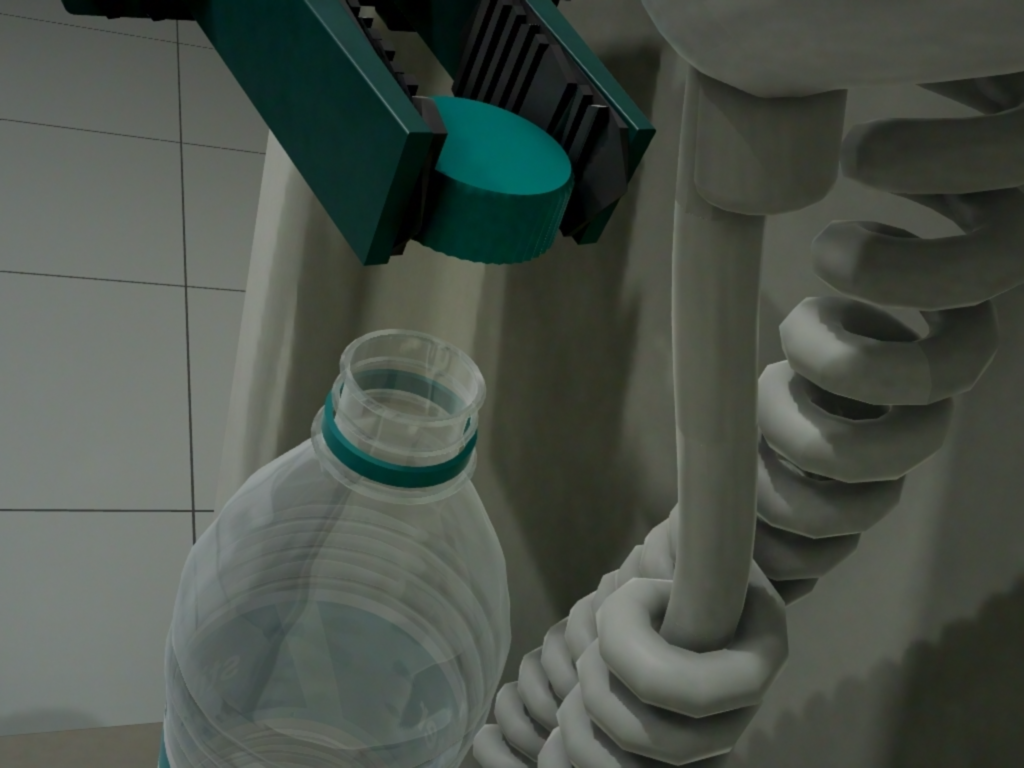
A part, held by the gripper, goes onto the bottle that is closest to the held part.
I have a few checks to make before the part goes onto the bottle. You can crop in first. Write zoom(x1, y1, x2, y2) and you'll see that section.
zoom(270, 70, 770, 570)
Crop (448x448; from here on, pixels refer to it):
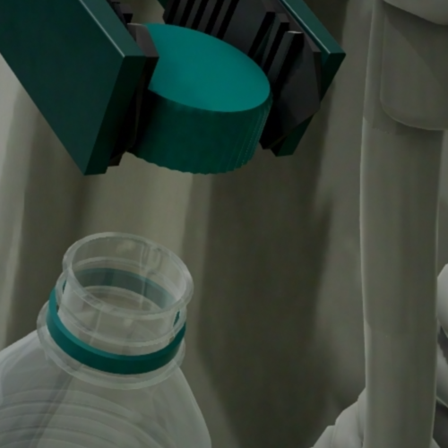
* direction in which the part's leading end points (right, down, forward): [-0.29, 0.73, 0.61]
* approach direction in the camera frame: [-0.27, 0.77, 0.58]
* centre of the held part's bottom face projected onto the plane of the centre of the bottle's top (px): [131, 272]
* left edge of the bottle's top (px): [64, 252]
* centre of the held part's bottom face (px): [173, 122]

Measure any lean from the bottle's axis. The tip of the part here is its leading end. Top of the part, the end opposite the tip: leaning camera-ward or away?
Camera-ward

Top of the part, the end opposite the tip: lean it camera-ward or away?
Away
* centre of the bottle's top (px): [130, 270]
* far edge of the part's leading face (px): [184, 83]
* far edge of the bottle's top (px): [140, 234]
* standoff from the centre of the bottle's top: 36 mm

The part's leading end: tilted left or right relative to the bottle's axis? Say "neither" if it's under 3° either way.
neither
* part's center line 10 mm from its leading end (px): [188, 75]
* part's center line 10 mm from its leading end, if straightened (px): [187, 73]
